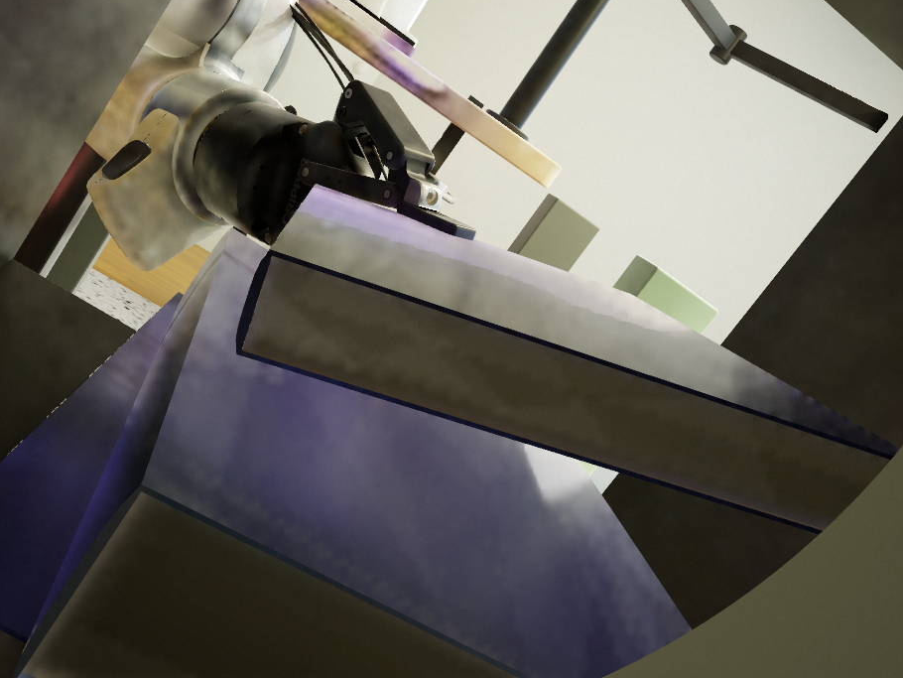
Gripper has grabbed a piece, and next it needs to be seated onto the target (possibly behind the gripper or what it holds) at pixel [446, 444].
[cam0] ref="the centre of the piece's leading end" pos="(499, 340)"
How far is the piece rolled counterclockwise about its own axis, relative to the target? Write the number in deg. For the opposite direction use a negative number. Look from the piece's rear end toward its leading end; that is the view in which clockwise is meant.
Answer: -6

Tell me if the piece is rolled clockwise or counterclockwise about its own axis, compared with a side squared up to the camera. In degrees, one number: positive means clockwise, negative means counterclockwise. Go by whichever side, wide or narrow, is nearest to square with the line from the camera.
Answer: -14
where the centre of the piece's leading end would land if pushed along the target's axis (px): (437, 424)
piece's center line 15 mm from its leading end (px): (513, 303)

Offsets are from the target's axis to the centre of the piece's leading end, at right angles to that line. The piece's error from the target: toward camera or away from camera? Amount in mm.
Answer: Away from camera, 14.6 mm.

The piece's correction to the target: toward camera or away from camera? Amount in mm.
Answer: Toward camera, 14.6 mm.
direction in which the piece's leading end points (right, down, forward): [-0.33, 0.93, 0.15]
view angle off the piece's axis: 80°
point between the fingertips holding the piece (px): (454, 264)

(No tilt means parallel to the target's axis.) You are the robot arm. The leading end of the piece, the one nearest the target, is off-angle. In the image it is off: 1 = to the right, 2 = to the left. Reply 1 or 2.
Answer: 1
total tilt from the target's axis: 16°
